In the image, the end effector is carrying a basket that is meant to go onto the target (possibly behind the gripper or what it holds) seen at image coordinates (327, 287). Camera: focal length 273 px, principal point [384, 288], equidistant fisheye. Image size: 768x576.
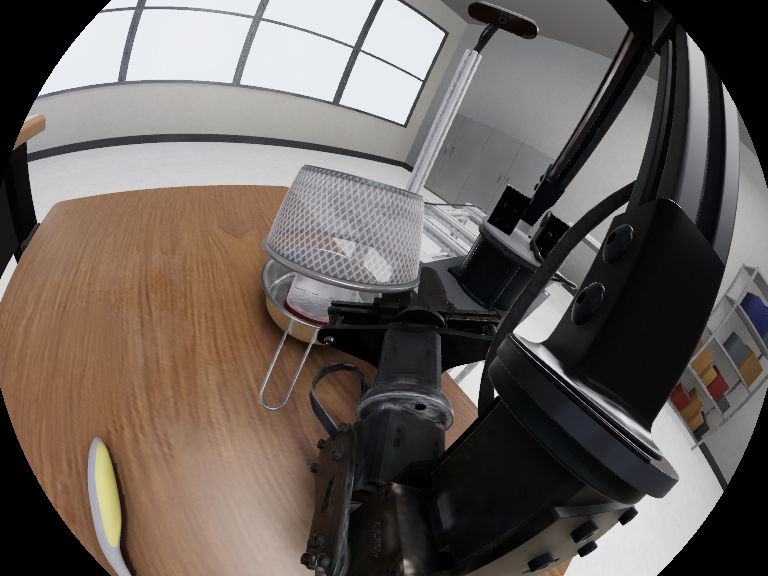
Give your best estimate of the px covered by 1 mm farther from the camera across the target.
0.8

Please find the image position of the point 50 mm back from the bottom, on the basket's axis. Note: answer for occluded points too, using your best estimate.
[362, 187]

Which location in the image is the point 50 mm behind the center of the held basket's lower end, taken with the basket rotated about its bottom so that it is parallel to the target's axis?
[366, 192]

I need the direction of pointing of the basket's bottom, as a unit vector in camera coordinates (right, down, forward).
[-0.28, 0.90, 0.34]

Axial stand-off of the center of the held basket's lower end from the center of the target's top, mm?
32.2 mm

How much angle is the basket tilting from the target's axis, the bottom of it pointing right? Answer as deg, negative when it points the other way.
+4

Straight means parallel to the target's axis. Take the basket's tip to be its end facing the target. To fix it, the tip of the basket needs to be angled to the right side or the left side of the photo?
It needs to be angled to the left side.

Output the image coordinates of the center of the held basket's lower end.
[342, 257]

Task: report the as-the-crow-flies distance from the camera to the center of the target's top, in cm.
21.2 cm

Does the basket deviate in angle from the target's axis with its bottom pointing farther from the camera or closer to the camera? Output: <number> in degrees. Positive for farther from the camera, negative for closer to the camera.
-15

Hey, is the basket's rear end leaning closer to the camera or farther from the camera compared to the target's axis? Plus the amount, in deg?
Farther, 15 degrees

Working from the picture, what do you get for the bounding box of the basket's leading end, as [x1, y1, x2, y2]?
[261, 233, 418, 295]

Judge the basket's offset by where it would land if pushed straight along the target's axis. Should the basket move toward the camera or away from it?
away

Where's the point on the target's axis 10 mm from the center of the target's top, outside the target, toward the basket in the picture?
[330, 277]

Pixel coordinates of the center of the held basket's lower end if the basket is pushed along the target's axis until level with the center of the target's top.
[331, 292]
